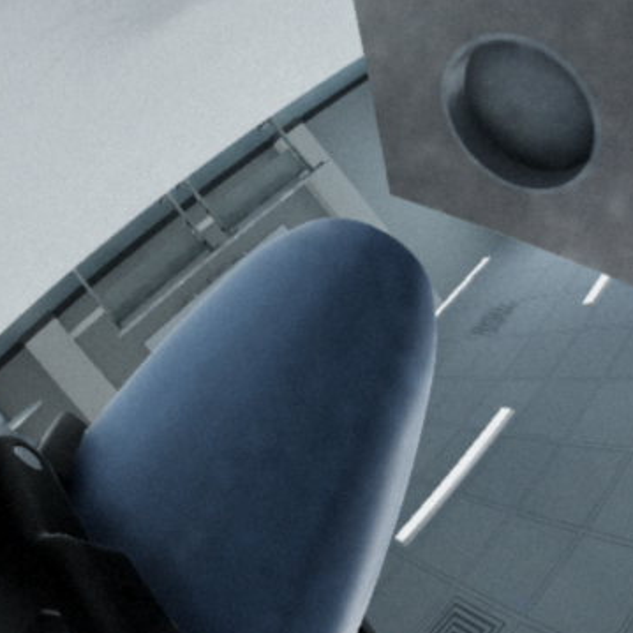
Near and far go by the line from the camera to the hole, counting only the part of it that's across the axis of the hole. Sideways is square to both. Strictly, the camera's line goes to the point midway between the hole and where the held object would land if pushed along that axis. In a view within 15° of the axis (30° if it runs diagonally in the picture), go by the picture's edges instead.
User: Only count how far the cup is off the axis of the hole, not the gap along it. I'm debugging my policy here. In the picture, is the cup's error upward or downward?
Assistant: Downward
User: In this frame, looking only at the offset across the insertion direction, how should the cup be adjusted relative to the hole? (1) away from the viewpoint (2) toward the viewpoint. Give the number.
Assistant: 2
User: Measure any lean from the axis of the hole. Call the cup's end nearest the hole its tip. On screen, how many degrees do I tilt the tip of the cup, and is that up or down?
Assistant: 13°, down
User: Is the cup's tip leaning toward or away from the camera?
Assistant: It's leaning away from the camera.
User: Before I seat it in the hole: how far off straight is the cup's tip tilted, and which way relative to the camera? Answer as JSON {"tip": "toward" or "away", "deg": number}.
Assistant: {"tip": "away", "deg": 12}
